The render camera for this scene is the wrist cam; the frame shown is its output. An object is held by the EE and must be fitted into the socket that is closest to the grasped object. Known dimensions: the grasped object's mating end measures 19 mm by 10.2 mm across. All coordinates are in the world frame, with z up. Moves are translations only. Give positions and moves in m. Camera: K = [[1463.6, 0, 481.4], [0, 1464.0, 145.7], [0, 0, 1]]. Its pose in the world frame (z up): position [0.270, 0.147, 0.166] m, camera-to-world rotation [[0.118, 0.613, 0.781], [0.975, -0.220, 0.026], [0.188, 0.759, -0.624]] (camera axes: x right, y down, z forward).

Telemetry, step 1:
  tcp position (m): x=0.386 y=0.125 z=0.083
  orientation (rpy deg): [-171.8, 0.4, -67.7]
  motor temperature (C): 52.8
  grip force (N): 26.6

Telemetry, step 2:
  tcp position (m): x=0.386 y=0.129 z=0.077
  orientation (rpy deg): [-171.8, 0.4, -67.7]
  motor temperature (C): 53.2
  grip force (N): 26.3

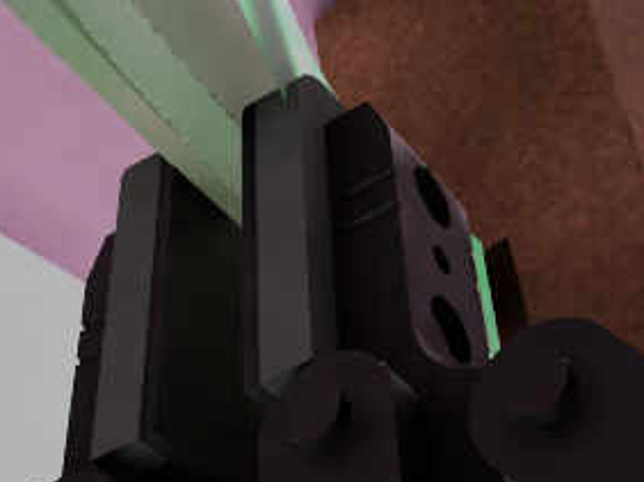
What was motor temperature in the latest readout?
53.2 C
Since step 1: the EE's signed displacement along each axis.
x=0.000 y=0.004 z=-0.006
